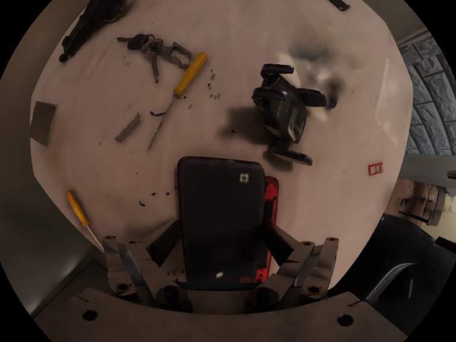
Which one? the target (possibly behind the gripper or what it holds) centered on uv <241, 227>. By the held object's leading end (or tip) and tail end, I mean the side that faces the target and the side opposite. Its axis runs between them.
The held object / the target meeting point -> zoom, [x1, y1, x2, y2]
[110, 110, 300, 300]
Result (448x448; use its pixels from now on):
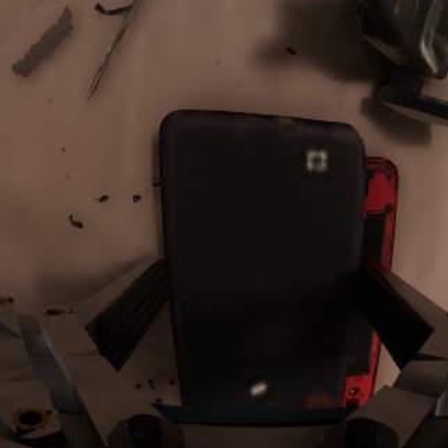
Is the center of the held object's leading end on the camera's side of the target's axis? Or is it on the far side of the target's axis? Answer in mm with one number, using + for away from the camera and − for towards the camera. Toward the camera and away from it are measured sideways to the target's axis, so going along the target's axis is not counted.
5.0
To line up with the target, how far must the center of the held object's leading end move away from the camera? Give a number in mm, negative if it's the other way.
-5.0
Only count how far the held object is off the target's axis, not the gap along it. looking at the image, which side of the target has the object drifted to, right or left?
left
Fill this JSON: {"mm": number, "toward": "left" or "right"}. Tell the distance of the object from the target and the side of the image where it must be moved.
{"mm": 23.9, "toward": "right"}
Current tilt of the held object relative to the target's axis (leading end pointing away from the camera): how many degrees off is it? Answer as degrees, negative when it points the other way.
0
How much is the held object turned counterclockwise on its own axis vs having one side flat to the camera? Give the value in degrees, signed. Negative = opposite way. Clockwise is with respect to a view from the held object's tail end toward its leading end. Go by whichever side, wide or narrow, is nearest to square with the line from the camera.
1
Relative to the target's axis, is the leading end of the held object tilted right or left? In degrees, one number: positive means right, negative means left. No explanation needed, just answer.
1
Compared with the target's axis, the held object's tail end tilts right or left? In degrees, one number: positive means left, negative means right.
1
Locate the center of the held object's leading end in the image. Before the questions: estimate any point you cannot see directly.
[261, 308]
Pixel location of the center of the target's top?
[311, 278]
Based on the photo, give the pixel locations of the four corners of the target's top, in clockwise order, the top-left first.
[228, 162], [396, 162], [376, 364], [235, 370]
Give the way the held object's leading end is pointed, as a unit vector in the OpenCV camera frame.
[-0.02, -0.10, 0.99]
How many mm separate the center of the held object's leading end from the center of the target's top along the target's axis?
14.1 mm
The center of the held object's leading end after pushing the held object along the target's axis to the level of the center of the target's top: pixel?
[261, 293]
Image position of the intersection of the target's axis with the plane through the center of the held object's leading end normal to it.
[315, 291]
